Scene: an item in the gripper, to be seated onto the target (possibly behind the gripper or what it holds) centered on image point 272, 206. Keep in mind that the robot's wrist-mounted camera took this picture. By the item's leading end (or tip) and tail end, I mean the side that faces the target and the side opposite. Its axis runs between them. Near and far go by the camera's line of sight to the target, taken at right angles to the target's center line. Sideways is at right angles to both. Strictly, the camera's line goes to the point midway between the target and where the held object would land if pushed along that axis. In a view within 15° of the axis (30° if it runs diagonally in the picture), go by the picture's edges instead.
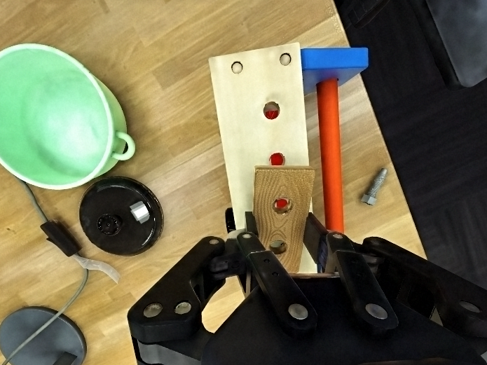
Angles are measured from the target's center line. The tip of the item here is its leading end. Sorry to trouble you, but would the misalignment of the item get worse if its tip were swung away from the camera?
No
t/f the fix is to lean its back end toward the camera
true
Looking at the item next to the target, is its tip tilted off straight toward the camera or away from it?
Its tip is tilted off toward the camera.
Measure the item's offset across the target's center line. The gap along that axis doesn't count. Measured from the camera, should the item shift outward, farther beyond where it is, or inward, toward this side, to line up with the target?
Inward
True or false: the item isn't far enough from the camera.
False
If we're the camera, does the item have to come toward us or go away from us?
toward us
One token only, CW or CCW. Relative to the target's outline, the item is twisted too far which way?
CW
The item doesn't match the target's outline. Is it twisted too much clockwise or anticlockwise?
clockwise
